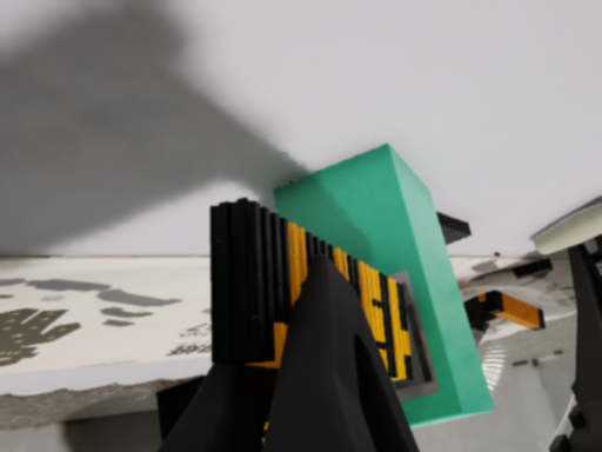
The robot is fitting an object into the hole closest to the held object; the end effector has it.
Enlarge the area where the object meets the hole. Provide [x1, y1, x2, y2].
[260, 212, 500, 452]
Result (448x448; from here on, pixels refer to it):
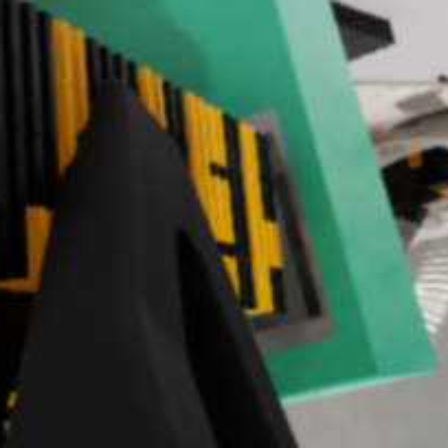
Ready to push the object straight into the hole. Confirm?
No. Roll the object 9 deg counterclockwise, as seen from its tail end. Then slide it straight in.
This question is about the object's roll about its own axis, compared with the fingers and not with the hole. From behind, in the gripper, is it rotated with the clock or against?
with
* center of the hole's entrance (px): (264, 229)
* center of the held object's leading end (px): (255, 227)
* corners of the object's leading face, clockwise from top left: (222, 145), (270, 138), (289, 314), (238, 318)
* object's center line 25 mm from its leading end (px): (188, 204)
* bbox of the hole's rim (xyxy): [209, 130, 322, 332]
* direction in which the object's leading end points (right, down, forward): [0.44, 0.25, 0.86]
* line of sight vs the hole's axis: 17 deg
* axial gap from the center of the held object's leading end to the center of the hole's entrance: 3.8 mm
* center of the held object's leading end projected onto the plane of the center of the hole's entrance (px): (263, 229)
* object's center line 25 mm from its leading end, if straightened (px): (190, 208)
